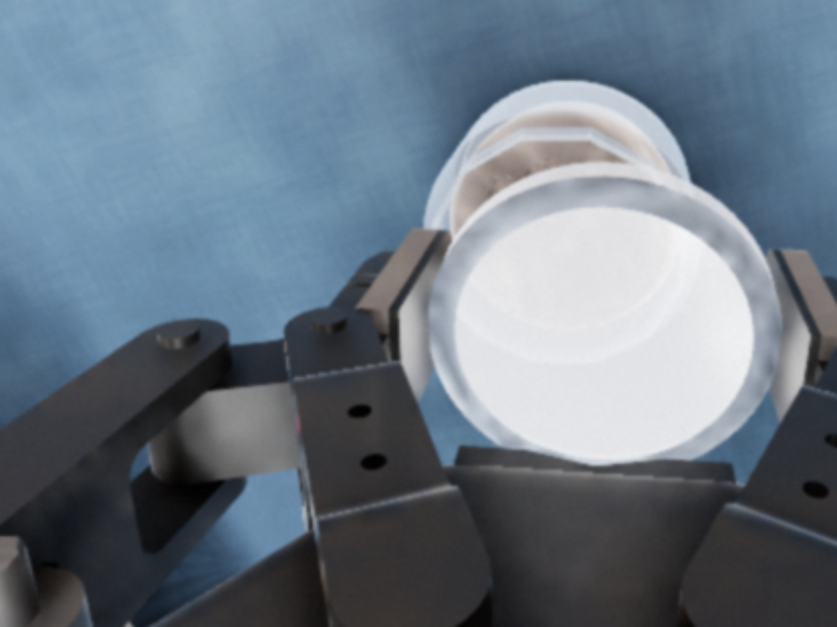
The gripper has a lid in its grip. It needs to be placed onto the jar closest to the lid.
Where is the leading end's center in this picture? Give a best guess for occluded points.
(604, 321)
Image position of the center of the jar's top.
(559, 255)
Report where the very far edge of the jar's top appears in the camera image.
(547, 365)
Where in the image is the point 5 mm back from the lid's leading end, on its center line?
(603, 336)
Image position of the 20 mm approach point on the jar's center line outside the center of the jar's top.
(550, 301)
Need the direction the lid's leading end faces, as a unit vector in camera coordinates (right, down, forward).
[0.05, -0.42, 0.91]
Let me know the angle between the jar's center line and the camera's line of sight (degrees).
26°
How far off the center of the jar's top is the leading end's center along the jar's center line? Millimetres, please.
26 mm
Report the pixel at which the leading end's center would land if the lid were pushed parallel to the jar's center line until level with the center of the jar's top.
(608, 258)
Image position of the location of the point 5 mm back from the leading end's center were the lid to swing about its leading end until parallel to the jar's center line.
(603, 335)
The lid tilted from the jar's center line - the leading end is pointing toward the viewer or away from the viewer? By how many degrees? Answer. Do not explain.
toward, 2°
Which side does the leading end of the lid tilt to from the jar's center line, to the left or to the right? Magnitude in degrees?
0°
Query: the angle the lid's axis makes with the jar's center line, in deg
2°
